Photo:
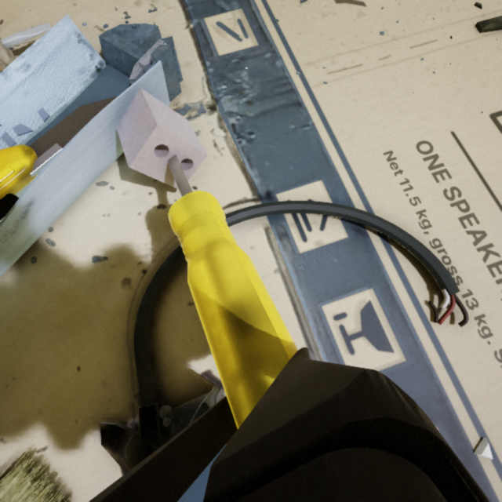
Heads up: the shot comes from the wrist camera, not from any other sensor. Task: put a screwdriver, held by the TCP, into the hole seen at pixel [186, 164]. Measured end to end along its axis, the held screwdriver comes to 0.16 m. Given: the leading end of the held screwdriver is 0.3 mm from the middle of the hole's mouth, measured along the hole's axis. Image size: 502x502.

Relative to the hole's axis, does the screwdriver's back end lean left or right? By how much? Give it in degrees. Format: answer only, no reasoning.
1° left
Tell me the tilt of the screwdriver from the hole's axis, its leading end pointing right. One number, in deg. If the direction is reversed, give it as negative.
1
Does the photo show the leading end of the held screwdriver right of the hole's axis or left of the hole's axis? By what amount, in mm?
6 mm left
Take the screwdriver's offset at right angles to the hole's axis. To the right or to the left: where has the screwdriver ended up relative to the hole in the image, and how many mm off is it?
To the left, 6 mm
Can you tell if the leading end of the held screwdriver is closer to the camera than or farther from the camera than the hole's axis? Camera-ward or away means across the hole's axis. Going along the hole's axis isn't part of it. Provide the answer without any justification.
Closer
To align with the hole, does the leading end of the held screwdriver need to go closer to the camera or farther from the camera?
Farther
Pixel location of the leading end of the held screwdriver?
[171, 157]
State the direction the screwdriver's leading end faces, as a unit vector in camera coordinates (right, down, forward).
[-0.39, -0.74, 0.55]
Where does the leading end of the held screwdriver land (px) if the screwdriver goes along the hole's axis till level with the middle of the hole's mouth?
[171, 157]
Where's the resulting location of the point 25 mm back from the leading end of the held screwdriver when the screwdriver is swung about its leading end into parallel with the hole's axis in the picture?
[183, 184]
